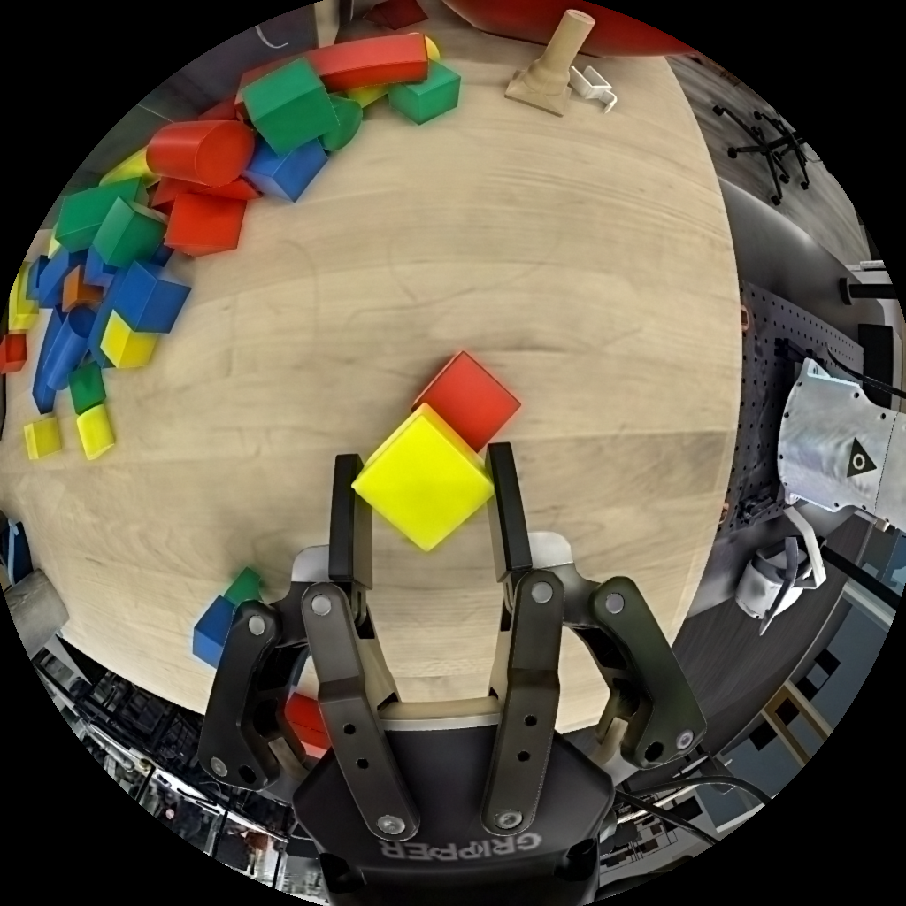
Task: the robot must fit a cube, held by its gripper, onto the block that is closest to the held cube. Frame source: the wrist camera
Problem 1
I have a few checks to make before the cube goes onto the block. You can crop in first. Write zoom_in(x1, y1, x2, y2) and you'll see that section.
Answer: zoom_in(300, 320, 670, 690)
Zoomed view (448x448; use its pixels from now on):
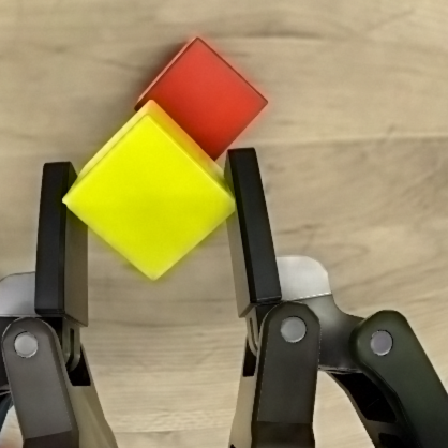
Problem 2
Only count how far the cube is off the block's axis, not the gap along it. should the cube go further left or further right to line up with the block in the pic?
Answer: further right
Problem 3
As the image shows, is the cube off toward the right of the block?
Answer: No
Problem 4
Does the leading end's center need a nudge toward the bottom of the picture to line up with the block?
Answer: No
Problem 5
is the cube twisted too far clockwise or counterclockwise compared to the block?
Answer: clockwise
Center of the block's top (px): [202, 105]
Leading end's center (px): [153, 168]
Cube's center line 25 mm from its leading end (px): [150, 198]
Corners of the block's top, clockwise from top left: [197, 34], [270, 102], [206, 172], [131, 109]
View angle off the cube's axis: 16 deg
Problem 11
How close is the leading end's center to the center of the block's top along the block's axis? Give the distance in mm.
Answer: Unclear when looking along the axis: roughly 0 to 9 mm. A side view would settle it.
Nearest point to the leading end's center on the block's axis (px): [204, 107]
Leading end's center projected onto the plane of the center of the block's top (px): [153, 163]
